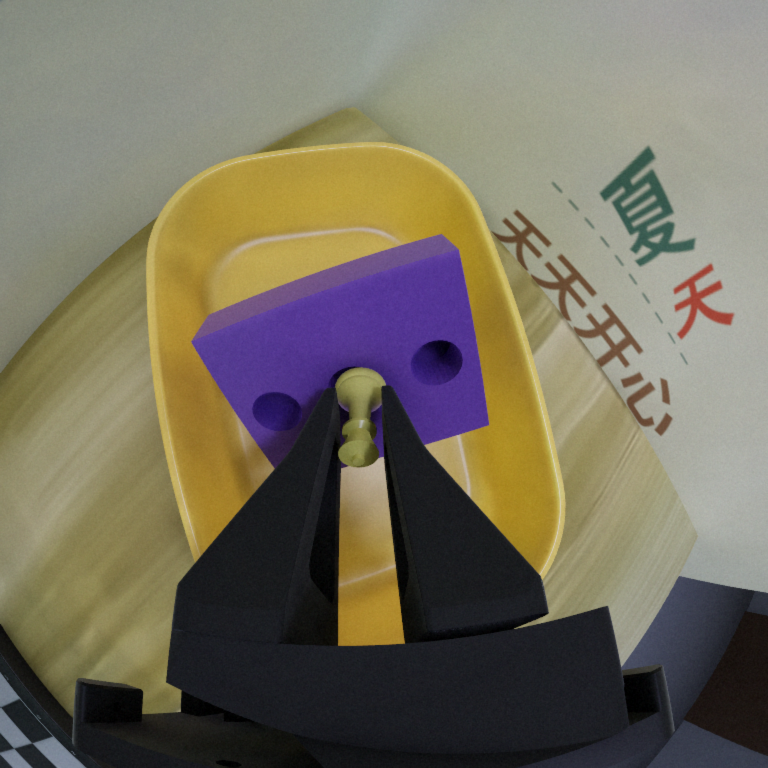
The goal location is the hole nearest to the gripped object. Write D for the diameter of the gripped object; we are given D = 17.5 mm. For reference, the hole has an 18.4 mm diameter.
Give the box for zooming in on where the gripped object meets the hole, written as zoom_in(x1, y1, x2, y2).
zoom_in(290, 310, 460, 480)
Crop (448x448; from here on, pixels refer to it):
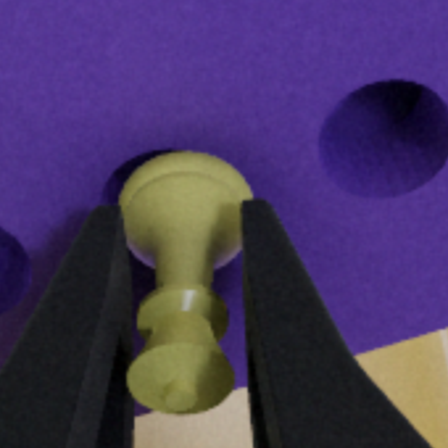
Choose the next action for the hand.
Swing the gripped object's tail end 3° to the right, pivoting on its leading end. Move the gripped object 2.2 mm to the left and 1.6 mm away from the viewer. Then slide it straight in.
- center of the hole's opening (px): [169, 207]
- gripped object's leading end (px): [186, 204]
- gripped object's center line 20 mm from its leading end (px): [186, 309]
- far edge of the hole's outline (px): [174, 262]
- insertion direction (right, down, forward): [-0.11, -0.58, 0.81]
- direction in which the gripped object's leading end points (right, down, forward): [-0.05, -0.59, 0.81]
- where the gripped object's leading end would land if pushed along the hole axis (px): [185, 196]
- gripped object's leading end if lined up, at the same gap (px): [170, 216]
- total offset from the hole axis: 2.8 mm
